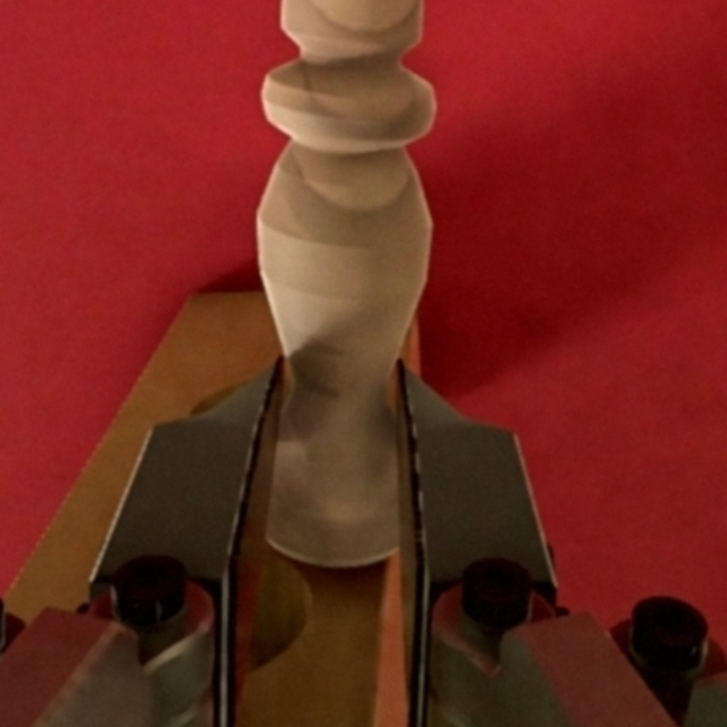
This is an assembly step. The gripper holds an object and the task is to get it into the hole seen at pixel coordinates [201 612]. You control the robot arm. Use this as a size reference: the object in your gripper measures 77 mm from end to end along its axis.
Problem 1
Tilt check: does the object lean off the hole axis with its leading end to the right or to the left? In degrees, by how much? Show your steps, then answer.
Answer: Leading end at (333, 524)
50 mm back along its center line: (363, 177)
If it were straight, that would be at (307, 177)
The difference has a component of 54.7 px to the right
At about 7.73 px/mm, that's 54.7 / 7.73 = 7.1 mm
Its tail end leans asin(7.1 / 50) = 8° that way, so its leading end points to the left
Final answer: 8° left
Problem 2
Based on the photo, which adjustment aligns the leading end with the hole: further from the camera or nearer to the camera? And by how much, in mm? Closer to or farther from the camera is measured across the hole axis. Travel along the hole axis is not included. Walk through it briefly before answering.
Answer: Leading end at (333, 524), hole at (201, 612)
Gap along the axis ≈ 6.4 mm
Pushed straight in, it lands at (336, 565)
Its miss has a component of 22.7 px further from the camera
Scale that way ≈ 4.76 px/mm
Offset = 22.7 / 4.76 = 4.8 mm
Final answer: 4.8 mm nearer
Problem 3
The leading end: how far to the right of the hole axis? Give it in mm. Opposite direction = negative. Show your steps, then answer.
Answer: Leading end at (333, 524), hole at (201, 612)
Gap along the axis ≈ 6.4 mm
Pushed straight in, it lands at (336, 565)
Its miss has a component of 139.6 px to the right
Scale that way ≈ 7.51 px/mm
Offset = 139.6 / 7.51 = 18.6 mm
Final answer: 18.6
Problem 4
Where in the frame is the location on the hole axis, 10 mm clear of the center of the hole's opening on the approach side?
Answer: (194, 544)
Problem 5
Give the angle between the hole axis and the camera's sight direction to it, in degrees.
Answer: 54
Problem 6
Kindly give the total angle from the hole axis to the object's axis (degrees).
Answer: 8
